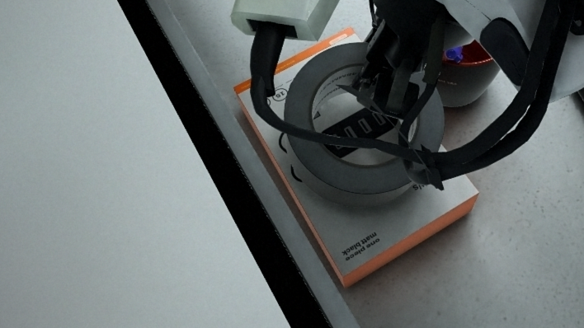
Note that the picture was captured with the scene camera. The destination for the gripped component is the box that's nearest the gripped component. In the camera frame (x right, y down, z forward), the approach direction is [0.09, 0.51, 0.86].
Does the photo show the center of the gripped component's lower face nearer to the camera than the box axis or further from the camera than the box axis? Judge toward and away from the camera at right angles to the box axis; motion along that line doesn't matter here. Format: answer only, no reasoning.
nearer
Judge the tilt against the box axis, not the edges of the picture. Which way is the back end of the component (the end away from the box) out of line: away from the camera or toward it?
Toward it
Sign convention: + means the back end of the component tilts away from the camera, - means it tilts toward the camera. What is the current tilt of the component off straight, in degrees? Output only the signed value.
-8
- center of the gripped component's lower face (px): (356, 135)
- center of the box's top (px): (346, 135)
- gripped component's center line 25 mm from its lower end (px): (360, 125)
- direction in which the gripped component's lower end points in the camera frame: [-0.03, 0.39, 0.92]
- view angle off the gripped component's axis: 19°
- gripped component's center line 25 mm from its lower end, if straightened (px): (356, 121)
